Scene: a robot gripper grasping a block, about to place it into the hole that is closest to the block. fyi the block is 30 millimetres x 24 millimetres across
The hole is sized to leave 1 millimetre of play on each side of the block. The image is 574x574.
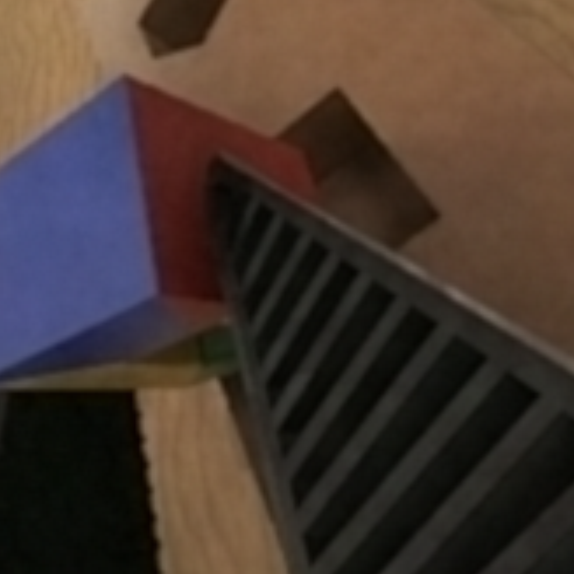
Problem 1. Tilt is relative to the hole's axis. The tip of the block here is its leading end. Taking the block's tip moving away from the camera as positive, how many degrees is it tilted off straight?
-3°
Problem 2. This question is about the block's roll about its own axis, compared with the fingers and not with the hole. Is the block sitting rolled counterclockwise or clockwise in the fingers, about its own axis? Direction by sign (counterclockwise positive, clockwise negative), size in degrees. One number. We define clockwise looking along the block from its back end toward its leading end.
-1
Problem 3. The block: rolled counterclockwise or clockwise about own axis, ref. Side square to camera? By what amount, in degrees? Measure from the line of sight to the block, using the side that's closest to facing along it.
28° counterclockwise
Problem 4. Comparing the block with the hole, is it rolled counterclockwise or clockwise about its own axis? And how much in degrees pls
14° clockwise
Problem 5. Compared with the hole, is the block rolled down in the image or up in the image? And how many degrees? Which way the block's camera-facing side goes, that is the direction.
14° down
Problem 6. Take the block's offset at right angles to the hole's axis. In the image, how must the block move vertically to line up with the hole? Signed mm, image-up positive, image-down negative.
+11 mm
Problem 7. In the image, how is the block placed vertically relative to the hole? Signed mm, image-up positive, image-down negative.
-11 mm
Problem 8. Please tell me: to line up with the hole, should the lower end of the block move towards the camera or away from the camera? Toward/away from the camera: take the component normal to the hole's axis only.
Towards
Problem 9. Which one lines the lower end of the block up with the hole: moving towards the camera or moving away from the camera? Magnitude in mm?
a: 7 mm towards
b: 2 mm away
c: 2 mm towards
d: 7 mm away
c
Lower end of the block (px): [245, 268]
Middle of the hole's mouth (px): [301, 208]
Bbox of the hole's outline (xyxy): [194, 84, 443, 349]
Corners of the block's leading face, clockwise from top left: [160, 229], [302, 150], [363, 323], [186, 389]
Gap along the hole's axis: 5 mm
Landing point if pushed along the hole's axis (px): [261, 275]
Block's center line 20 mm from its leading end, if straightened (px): [160, 235]
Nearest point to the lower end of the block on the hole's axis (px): [286, 199]
